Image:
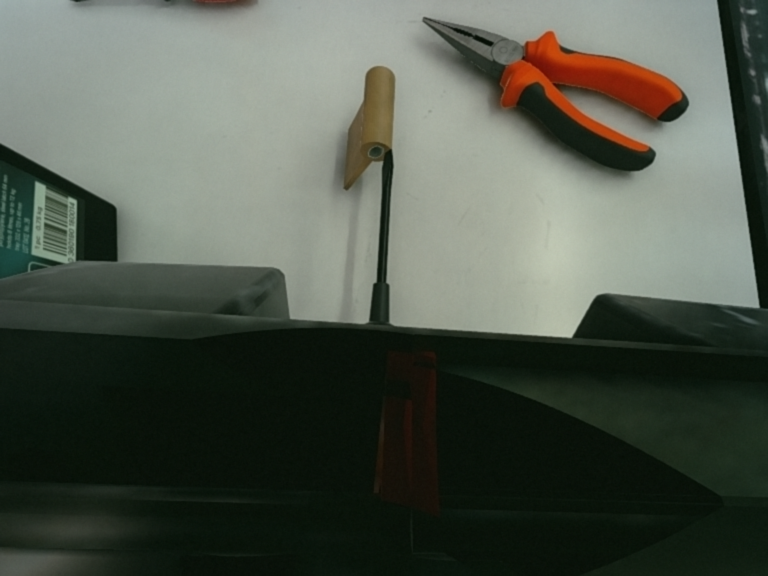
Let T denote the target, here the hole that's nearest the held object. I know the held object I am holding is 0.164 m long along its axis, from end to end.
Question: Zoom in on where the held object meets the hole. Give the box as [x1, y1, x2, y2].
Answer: [330, 110, 430, 210]
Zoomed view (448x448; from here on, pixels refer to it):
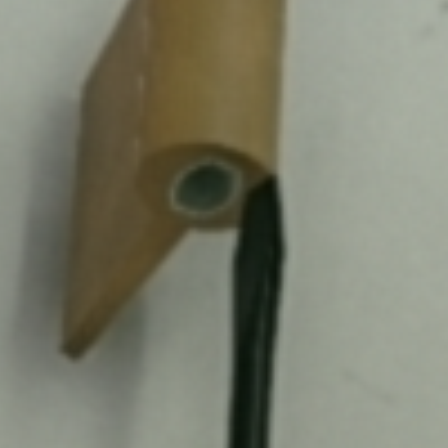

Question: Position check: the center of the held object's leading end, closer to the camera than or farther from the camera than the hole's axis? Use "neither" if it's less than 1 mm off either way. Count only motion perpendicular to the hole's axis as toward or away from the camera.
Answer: closer

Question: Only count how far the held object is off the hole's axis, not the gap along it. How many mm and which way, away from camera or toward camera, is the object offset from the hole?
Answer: 4 mm toward the camera.

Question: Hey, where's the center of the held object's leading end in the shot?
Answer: (262, 184)

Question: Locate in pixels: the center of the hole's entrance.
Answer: (205, 189)

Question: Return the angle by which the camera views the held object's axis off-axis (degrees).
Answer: 54.4

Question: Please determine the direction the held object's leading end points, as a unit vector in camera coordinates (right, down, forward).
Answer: [0.05, -0.98, 0.20]

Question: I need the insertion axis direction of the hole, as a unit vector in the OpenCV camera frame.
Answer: [0.05, -0.98, 0.20]

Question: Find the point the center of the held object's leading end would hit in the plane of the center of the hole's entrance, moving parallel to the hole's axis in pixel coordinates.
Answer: (262, 171)

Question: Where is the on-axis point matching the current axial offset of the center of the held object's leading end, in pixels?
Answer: (204, 202)
